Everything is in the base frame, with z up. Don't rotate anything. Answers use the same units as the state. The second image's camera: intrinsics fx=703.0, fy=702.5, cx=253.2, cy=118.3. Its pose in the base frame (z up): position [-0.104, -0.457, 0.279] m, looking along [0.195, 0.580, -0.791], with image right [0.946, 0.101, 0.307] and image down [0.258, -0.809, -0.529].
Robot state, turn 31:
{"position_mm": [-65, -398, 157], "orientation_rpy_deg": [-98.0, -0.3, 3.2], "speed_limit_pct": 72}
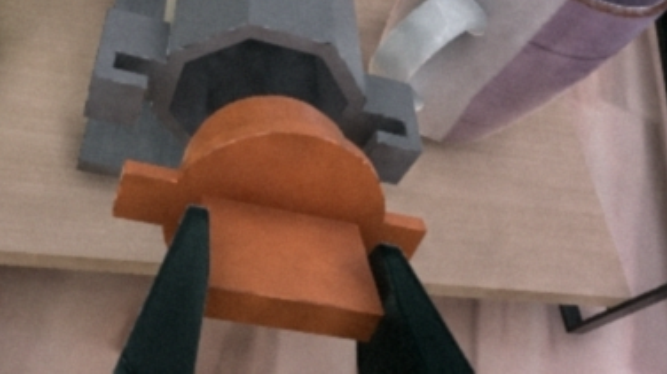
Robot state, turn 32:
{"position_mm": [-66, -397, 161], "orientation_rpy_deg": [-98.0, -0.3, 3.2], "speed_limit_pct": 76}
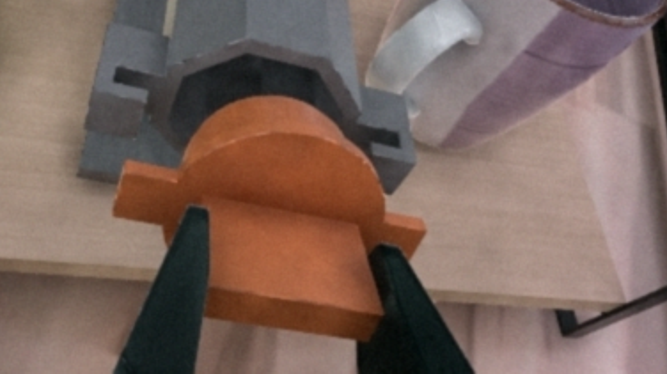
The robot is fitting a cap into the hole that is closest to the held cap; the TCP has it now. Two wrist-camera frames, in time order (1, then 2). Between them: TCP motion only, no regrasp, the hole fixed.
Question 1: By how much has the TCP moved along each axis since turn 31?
[-1, 1, 4]
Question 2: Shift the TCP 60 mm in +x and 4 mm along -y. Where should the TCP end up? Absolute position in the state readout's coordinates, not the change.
[-6, -401, 161]
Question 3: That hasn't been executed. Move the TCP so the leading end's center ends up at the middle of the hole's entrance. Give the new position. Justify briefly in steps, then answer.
Now at [-66, -397, 161]
Move by [-3, 12, -2]
x: -66 - 3 = -69
y: -397 + 12 = -385
z: 161 - 2 = 159
Final answer: [-69, -385, 159]
